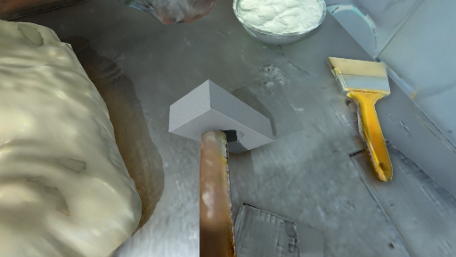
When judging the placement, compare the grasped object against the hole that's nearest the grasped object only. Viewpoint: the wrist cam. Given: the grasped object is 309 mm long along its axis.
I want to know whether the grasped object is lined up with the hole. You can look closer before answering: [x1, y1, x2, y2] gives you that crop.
[120, 97, 280, 257]
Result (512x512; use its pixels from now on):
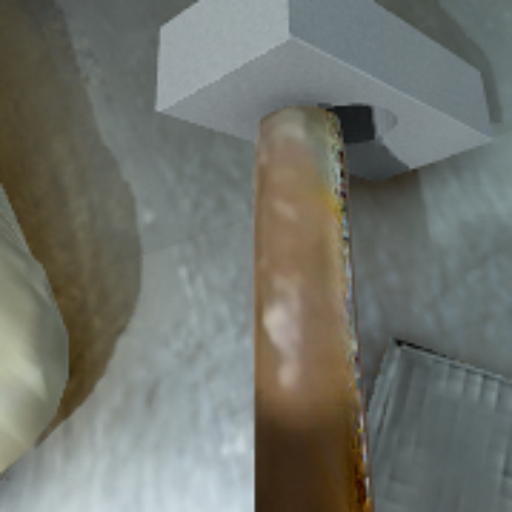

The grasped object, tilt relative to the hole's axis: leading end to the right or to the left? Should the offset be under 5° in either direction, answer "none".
none

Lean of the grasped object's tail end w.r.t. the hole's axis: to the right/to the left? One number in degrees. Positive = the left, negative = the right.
0

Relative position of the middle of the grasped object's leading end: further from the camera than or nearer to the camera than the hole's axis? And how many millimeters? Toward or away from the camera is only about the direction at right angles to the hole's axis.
Unclear from this view: probably between 20.0 mm nearer and 10.0 mm nearer. A closer look or another angle would help.

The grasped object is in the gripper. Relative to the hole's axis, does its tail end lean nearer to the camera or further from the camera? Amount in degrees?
1° nearer
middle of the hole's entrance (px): (348, 126)
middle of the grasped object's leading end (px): (298, 119)
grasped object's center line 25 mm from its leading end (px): (302, 196)
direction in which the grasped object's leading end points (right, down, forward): [-0.08, -0.88, 0.46]
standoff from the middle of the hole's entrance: 1.5 mm
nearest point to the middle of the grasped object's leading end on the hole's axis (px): (348, 130)
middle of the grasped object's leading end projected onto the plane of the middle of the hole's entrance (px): (298, 114)
